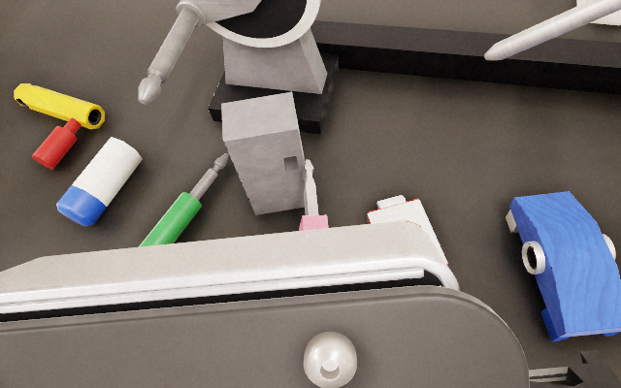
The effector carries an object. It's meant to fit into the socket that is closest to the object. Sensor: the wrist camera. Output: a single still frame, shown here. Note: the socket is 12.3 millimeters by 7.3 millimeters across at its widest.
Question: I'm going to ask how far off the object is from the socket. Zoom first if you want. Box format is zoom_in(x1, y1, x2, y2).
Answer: zoom_in(260, 120, 360, 220)
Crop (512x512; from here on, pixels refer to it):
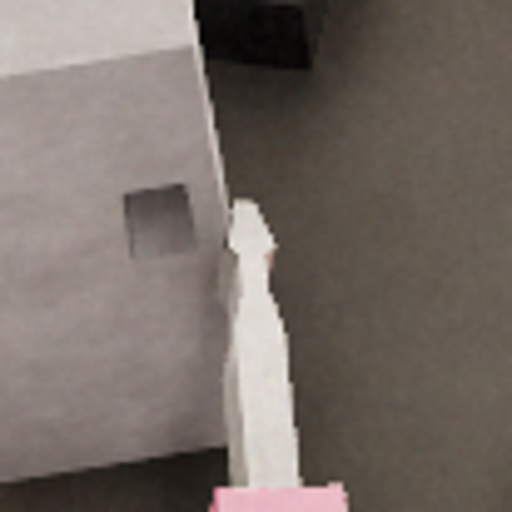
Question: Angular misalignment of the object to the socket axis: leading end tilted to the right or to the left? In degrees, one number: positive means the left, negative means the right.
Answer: -3
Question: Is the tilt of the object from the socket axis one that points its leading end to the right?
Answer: yes
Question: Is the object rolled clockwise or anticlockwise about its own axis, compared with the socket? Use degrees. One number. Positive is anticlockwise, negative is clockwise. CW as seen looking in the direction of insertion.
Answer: -13
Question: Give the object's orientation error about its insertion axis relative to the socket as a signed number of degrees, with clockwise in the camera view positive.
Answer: 13°
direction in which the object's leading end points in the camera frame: [-0.08, -0.86, 0.50]
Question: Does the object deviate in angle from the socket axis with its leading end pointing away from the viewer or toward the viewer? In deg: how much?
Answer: toward, 1°
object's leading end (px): (240, 218)
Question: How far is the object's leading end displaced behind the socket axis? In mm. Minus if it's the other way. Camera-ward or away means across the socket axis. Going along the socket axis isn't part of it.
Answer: 0.6
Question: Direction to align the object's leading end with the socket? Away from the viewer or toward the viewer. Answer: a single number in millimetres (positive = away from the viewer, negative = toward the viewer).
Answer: -0.6
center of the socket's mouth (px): (157, 223)
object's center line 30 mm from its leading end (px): (263, 475)
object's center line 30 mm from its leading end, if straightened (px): (280, 470)
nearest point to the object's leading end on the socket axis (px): (158, 227)
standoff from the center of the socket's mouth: 0.5 mm
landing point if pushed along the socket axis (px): (239, 214)
